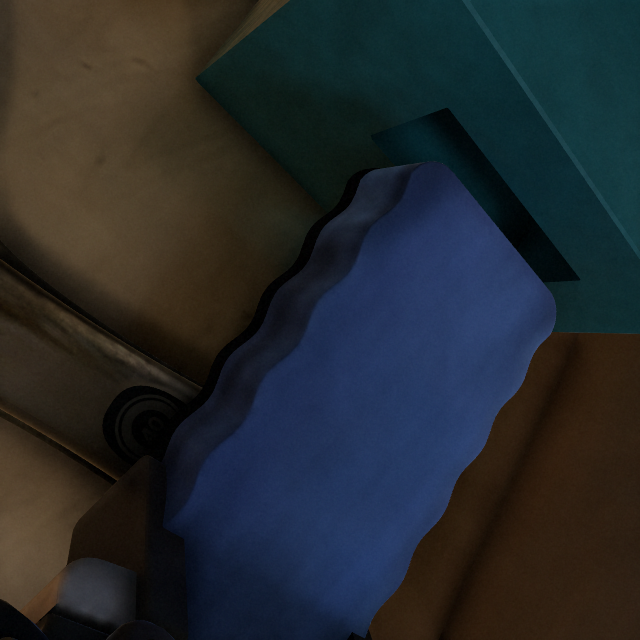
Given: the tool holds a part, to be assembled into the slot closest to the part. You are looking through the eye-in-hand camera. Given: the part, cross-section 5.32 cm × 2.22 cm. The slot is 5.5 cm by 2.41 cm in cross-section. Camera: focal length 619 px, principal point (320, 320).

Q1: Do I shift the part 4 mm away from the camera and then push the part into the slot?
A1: No. Swing the part's tail end 5 degrees right and 7 degrees towards the camera, pivoting on its leading end. Then make that move, and push it straight in.
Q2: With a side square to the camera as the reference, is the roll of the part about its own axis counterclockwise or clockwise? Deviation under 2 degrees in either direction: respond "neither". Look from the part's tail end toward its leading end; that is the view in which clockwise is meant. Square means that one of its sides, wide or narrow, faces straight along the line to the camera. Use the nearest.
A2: clockwise
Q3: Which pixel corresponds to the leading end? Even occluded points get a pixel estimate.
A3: (468, 231)
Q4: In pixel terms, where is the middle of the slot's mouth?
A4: (476, 209)
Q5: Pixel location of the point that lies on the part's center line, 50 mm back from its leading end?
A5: (342, 419)
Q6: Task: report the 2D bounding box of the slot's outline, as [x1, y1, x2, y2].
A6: [369, 105, 581, 285]
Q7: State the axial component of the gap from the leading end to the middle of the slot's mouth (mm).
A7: 9 mm
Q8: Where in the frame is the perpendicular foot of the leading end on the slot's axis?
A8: (461, 237)
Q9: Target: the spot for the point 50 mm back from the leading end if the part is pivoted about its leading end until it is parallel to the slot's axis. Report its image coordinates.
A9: (363, 426)
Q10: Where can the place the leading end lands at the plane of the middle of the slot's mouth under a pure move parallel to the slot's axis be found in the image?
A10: (483, 202)
